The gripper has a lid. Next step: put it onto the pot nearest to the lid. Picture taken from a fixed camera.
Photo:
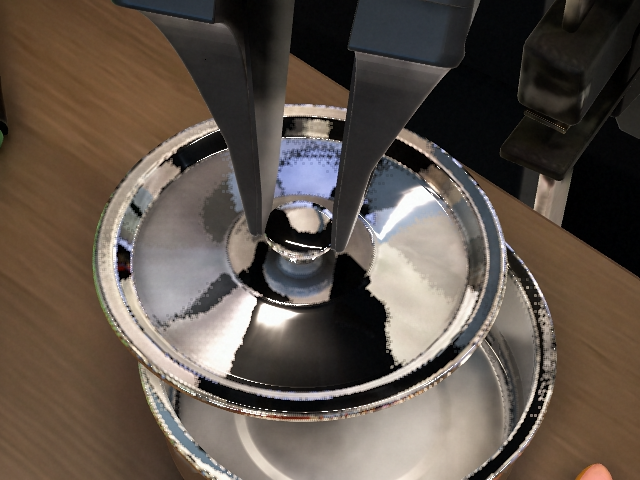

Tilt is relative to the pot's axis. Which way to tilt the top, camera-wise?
Toward the camera.
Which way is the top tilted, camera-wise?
Away from the camera.
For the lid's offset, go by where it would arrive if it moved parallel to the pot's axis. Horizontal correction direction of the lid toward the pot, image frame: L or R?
R
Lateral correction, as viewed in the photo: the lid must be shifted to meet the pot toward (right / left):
Right
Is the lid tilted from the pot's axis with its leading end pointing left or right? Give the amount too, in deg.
0.6° right
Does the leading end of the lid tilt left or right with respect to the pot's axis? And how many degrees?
0.6° right
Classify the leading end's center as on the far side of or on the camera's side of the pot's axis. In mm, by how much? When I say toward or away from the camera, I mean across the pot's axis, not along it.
17 mm to the far side
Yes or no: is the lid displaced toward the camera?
No
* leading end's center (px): (300, 259)
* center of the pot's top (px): (347, 340)
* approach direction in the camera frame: [-0.03, 0.60, 0.80]
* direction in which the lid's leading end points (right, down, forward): [-0.03, 0.66, 0.75]
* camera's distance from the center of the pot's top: 50.9 cm
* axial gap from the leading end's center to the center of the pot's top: 7 mm
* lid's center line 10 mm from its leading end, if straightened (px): (301, 234)
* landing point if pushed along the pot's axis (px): (299, 278)
